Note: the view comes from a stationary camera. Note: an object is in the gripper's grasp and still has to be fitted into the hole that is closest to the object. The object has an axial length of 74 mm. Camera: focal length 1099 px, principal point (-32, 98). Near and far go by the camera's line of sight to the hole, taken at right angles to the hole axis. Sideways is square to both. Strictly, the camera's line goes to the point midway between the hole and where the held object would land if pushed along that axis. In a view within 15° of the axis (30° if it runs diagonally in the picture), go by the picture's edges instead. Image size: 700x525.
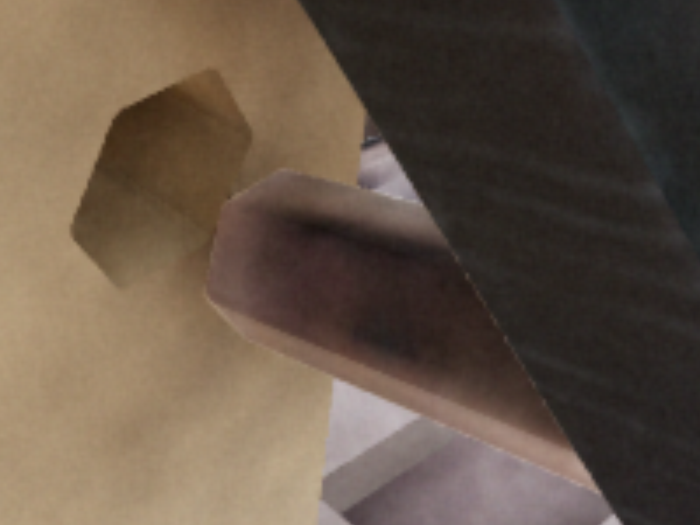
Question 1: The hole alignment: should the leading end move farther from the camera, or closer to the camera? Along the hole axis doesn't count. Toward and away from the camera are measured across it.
closer
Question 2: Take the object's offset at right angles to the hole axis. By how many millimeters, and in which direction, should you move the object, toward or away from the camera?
7.3 mm toward the camera
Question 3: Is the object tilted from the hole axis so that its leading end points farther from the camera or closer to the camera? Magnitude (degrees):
9° farther
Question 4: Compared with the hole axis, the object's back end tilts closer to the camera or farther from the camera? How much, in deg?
9° closer
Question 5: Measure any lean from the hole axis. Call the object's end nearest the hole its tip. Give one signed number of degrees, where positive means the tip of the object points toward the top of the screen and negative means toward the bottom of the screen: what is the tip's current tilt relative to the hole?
-12
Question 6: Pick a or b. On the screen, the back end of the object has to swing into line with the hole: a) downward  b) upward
a
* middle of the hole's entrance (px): (166, 181)
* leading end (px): (255, 250)
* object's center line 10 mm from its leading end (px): (390, 296)
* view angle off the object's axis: 51°
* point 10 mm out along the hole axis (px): (289, 263)
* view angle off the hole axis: 54°
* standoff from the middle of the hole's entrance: 3.5 mm
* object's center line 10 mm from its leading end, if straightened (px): (384, 337)
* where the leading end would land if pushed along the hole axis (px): (216, 224)
